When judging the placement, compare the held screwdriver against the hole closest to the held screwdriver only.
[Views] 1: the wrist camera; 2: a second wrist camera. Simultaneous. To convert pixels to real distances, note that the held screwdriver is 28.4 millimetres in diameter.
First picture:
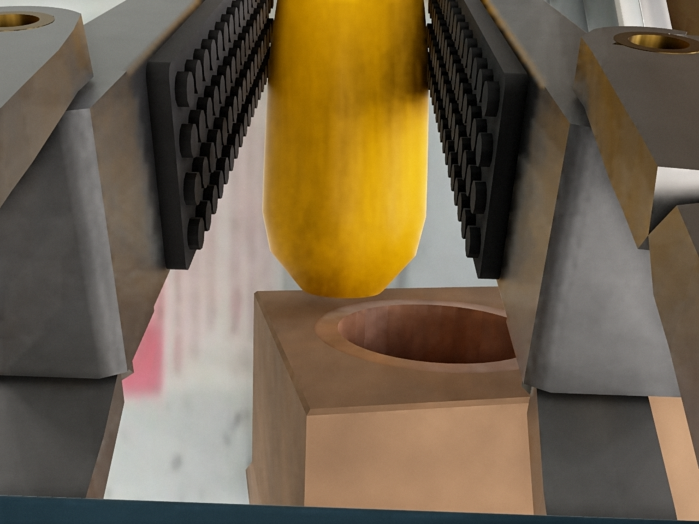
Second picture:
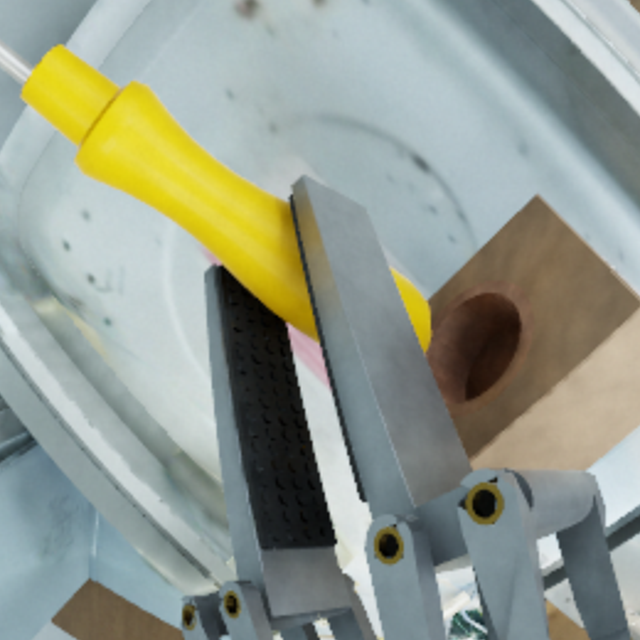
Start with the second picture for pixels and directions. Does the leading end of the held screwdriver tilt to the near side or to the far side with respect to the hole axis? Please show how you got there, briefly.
If it were straight, the held screwdriver would be seen about 54° from end-on
It's seen about 56° from end-on
Its rear end leans 56 - 54 = 2° to the far side, so its leading end points to the near side
Answer: near side
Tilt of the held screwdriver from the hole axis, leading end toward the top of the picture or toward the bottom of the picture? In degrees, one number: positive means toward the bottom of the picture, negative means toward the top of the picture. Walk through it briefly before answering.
Leading end at (413, 345)
50 mm back along its center line: (273, 250)
If it were straight, that would be at (275, 252)
The difference has a component of 0.8 px toward the top of the picture
At about 4.03 px/mm, that's 0.8 / 4.03 = 0.2 mm
Its rear end leans asin(0.2 / 50) = 0° that way
Answer: 0
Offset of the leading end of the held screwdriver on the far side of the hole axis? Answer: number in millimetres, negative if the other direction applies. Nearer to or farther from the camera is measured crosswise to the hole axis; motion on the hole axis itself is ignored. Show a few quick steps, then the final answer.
The second picture: leading end at (413, 345), hole at (470, 346)
The first picture: leading end at (342, 289), hole at (436, 330)
Let g be the gap along the axis, d the offset away from the second picture's camera, and s the offset downward in the second picture
s ≈ 8.6 mm
In the second picture it looks 13.5 mm out along the axis: 0.76 g + 0.64 d - 0.02 s = 13.5
In the first picture it looks -17.1 mm across the axis (right is positive): -0.65 d - 0.76 s = -17.1
Solving: g = 4.3 mm, d = 16.3 mm
Answer: 16.3
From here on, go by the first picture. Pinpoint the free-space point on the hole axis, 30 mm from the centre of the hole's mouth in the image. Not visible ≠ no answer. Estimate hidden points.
(448, 150)
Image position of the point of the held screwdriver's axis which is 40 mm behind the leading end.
(346, 58)
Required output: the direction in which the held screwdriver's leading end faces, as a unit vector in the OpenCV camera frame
[-0.02, 0.98, 0.17]
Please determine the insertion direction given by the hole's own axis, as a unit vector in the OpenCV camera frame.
[-0.04, 0.98, 0.20]
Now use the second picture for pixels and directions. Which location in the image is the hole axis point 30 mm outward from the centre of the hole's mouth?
(392, 291)
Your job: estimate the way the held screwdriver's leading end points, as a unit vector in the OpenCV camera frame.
[0.68, 0.54, 0.50]
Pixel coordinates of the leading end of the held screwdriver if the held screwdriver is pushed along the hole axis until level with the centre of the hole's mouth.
(423, 351)
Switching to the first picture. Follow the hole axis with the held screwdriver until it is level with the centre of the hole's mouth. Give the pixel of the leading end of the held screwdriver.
(341, 312)
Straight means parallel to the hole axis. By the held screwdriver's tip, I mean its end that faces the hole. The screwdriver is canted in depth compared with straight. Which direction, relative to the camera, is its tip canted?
Toward the camera
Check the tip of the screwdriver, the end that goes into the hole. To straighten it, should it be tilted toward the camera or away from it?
Away from it
